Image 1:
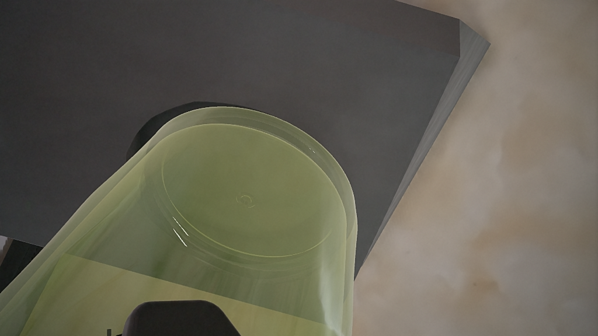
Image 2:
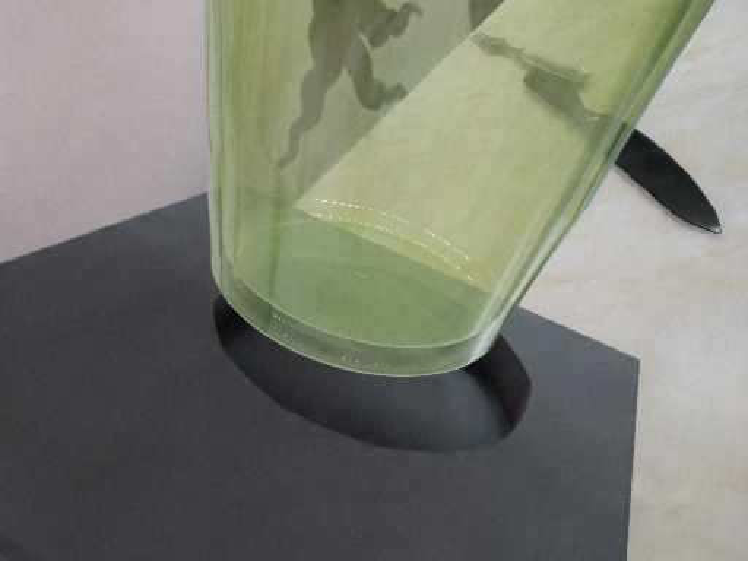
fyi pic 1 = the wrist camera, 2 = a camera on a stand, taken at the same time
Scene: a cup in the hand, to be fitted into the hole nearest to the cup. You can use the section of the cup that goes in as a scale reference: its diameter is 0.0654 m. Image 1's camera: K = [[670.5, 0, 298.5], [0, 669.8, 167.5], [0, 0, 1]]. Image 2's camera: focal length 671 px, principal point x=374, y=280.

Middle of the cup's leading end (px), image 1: x=249, y=192
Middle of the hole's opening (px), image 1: x=233, y=191
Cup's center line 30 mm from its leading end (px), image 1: x=215, y=271
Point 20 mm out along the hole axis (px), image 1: x=216, y=240
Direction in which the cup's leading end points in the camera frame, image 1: [0.24, -0.64, 0.73]
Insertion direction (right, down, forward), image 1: [0.16, -0.66, 0.73]
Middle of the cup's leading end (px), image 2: x=358, y=284
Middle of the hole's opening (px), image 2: x=377, y=337
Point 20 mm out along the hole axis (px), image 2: x=405, y=253
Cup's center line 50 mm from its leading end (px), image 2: x=426, y=49
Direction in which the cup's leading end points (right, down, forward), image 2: [-0.25, 0.83, 0.50]
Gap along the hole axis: 6.8 mm
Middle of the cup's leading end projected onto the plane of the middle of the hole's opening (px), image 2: x=350, y=310
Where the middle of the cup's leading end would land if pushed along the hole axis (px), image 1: x=254, y=176

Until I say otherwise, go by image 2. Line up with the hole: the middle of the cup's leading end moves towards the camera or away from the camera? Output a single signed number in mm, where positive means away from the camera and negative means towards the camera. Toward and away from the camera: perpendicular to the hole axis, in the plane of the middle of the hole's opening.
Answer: -7.2

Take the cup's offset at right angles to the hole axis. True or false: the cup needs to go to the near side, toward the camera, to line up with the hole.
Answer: True

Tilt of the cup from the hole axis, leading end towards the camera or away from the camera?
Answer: Away

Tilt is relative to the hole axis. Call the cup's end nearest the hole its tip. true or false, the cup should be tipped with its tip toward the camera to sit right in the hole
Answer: true

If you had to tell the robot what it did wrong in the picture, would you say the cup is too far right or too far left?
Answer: I'd say it's too far left.

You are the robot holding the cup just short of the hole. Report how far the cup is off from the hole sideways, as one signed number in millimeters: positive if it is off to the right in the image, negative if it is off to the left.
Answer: -7.2 mm

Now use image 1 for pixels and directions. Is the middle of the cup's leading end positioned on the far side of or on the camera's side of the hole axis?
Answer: Camera's side
